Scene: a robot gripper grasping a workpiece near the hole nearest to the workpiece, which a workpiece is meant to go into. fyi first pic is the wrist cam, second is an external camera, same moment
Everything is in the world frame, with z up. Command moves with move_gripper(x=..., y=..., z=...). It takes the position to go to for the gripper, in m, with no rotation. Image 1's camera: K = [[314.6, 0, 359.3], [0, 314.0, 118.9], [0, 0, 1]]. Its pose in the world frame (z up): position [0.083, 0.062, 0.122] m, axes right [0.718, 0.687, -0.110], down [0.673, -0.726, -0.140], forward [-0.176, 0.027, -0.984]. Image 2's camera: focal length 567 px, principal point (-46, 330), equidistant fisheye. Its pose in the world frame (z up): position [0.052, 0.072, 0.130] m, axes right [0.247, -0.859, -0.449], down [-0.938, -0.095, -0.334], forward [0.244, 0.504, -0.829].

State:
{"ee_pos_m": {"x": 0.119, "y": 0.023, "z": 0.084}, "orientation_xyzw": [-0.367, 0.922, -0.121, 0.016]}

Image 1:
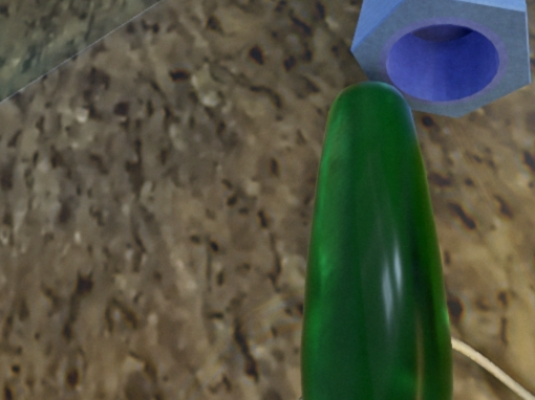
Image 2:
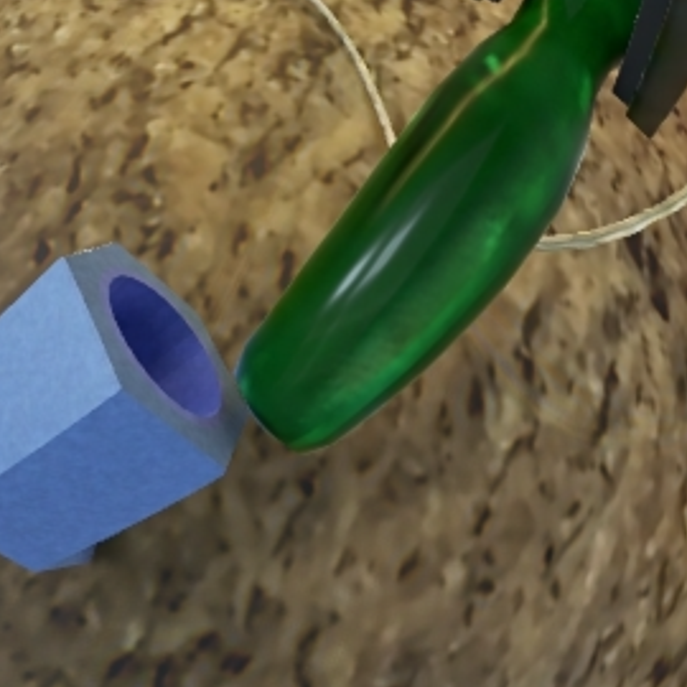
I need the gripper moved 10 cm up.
move_gripper(x=0.119, y=0.023, z=0.184)
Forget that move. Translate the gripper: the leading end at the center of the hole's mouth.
move_gripper(x=0.127, y=0.038, z=0.088)
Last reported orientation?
[-0.367, 0.922, -0.121, 0.016]
